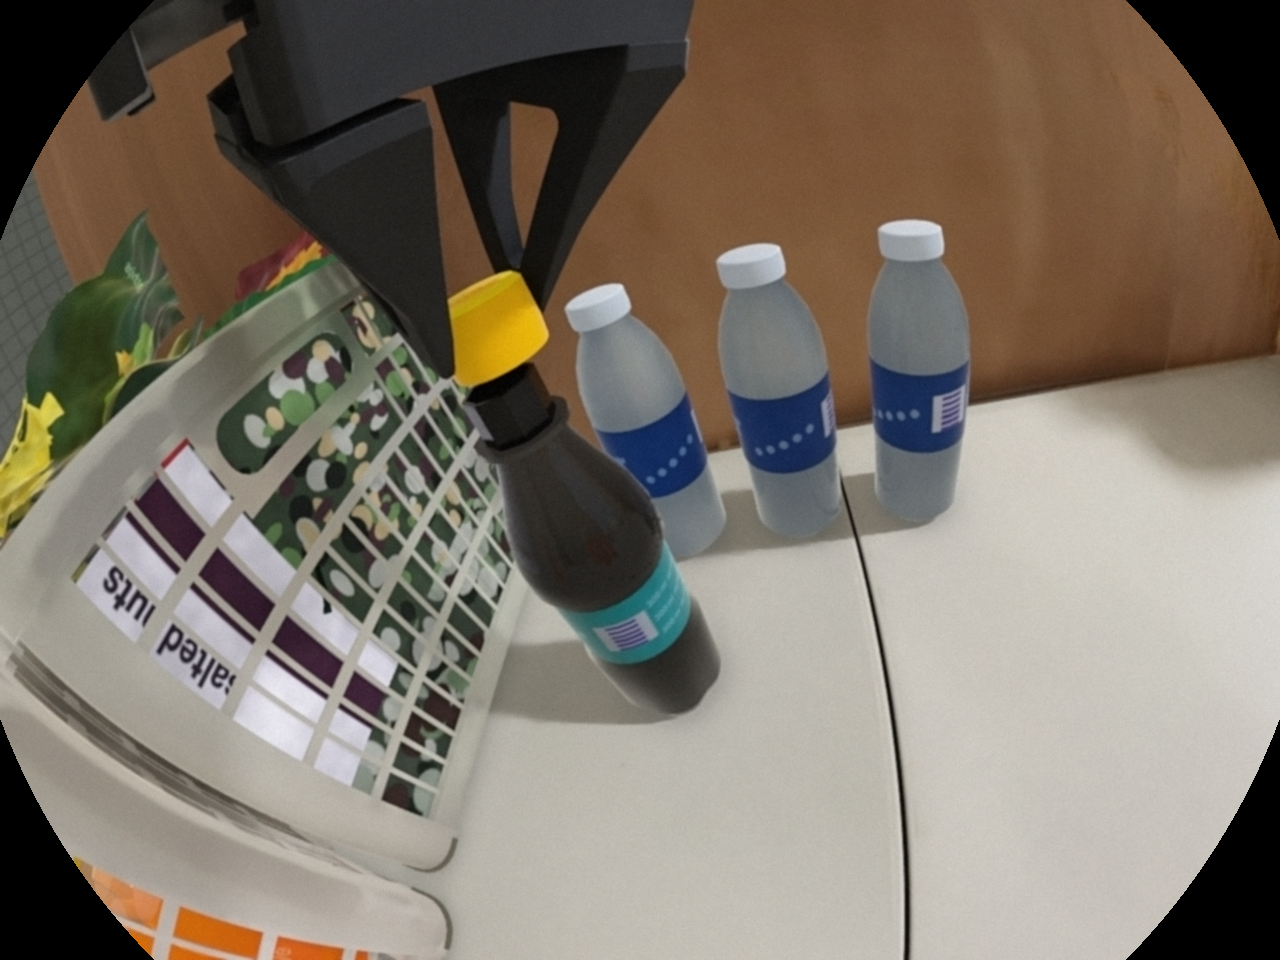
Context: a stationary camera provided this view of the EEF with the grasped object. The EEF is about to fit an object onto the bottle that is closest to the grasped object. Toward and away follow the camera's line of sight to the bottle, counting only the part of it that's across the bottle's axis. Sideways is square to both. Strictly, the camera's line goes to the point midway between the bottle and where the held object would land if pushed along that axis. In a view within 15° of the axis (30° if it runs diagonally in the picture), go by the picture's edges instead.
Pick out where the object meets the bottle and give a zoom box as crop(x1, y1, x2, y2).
crop(420, 250, 580, 410)
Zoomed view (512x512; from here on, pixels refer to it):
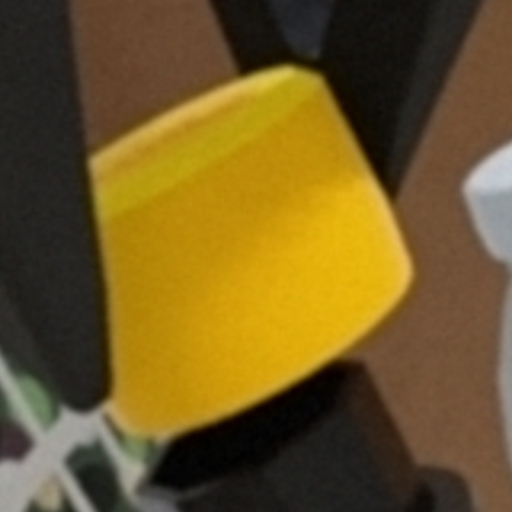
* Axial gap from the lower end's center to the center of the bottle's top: 7 mm
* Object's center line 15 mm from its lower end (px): [179, 185]
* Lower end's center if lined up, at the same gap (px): [209, 357]
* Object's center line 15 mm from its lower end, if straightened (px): [179, 183]
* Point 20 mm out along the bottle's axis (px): [139, 227]
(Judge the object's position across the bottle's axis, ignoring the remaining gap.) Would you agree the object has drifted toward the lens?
Yes
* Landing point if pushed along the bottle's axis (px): [298, 409]
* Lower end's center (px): [261, 339]
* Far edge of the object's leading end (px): [238, 303]
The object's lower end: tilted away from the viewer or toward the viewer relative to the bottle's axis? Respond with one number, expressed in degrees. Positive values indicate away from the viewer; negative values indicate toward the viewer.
1.1
